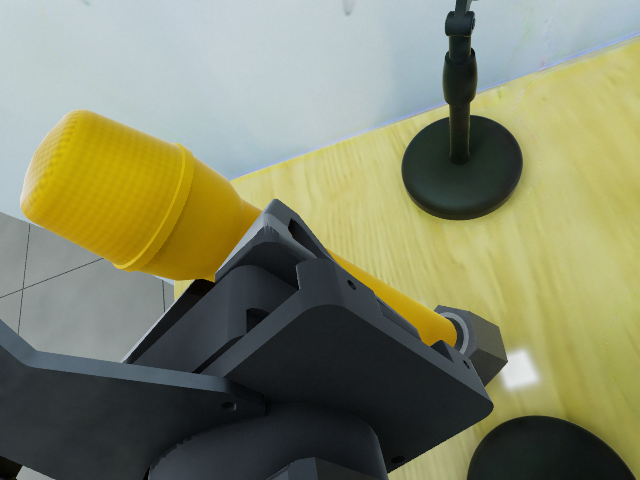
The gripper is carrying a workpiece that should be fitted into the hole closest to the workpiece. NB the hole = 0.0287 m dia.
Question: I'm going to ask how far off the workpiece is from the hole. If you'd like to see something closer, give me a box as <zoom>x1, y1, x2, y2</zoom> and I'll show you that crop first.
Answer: <zoom>390, 280, 490, 380</zoom>
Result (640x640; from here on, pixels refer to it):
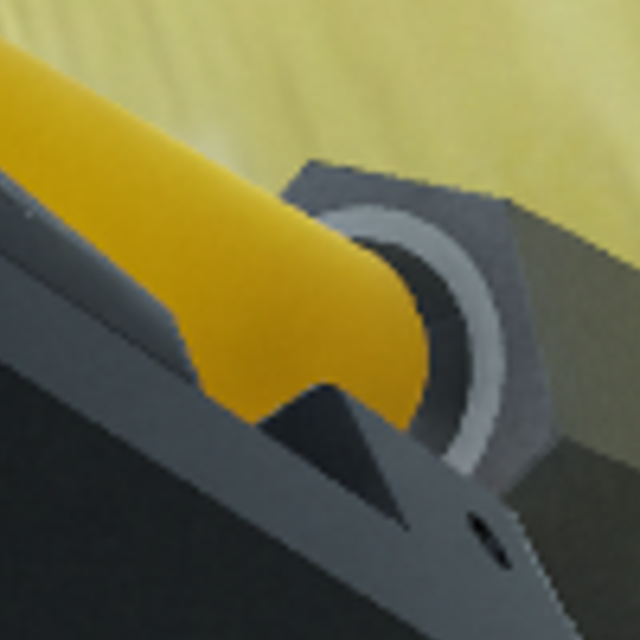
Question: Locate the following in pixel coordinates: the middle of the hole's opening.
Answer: (346, 375)
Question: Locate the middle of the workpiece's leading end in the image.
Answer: (324, 364)
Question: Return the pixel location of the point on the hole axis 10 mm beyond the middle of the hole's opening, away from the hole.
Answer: (288, 349)
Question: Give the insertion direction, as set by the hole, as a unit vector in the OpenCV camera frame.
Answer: [0.75, 0.39, 0.54]
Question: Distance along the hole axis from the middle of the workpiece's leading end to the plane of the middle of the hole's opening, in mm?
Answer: 3.5 mm
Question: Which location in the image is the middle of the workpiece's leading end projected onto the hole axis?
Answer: (326, 366)
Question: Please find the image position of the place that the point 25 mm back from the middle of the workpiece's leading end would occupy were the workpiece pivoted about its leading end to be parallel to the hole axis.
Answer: (173, 297)
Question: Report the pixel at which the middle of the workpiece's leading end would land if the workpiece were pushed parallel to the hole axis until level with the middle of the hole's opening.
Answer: (344, 373)
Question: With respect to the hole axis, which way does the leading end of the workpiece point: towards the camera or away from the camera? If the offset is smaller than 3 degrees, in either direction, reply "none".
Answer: away
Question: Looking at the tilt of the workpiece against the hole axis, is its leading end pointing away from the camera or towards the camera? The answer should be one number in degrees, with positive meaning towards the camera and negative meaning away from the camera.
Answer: -7
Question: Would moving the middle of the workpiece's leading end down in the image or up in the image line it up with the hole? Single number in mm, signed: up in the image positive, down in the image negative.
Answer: -0.1
